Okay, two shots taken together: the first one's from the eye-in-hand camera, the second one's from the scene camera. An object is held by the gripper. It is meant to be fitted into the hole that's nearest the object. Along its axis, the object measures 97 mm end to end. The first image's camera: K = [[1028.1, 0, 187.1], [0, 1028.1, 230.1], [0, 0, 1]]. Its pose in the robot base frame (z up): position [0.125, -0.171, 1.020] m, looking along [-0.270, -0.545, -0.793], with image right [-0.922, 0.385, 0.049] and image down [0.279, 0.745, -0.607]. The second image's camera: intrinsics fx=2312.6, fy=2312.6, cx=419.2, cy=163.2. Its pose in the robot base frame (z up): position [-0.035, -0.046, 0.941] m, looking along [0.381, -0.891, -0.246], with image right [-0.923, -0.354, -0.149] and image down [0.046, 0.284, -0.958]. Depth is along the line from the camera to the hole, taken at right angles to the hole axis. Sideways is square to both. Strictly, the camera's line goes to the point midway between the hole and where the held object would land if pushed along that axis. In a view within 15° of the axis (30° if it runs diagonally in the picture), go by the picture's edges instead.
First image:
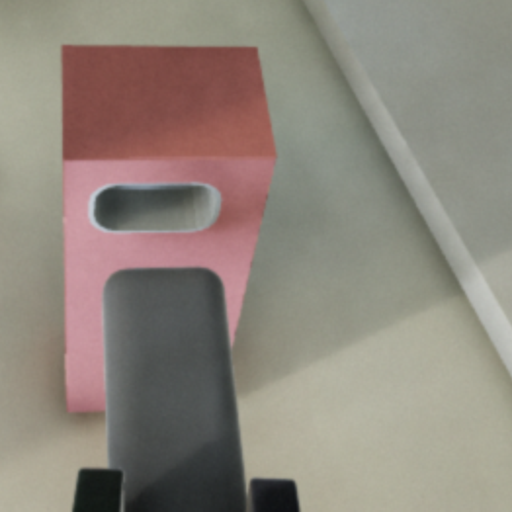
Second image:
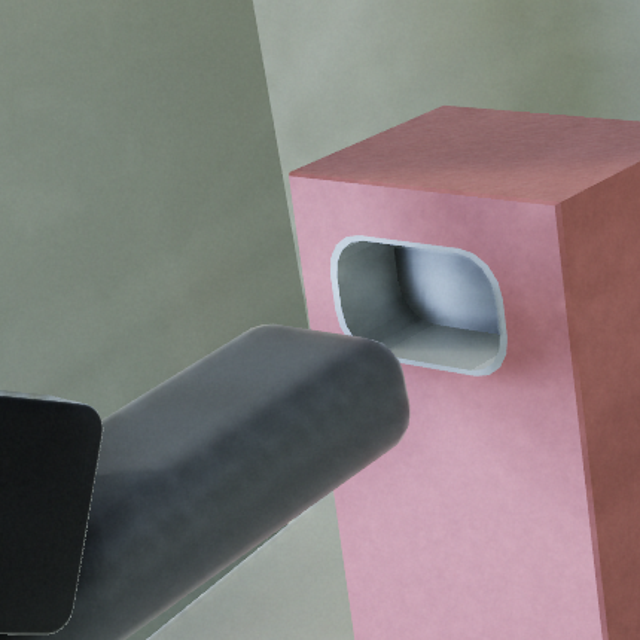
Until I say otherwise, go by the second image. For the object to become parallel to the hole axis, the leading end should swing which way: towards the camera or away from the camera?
Away
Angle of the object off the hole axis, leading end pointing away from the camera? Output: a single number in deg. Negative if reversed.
-2
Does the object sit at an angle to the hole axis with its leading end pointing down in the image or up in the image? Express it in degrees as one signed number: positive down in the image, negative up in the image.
-4
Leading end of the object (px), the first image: (161, 275)
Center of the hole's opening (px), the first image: (155, 208)
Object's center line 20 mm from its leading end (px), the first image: (168, 367)
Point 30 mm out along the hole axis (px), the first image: (165, 333)
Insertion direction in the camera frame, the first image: [-0.08, -0.79, 0.60]
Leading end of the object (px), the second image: (345, 371)
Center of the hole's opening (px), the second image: (416, 304)
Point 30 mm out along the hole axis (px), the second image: (249, 393)
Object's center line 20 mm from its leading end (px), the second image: (231, 446)
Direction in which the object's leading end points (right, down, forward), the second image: [0.61, -0.36, 0.71]
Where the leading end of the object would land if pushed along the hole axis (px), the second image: (423, 329)
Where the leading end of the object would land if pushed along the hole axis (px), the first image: (157, 217)
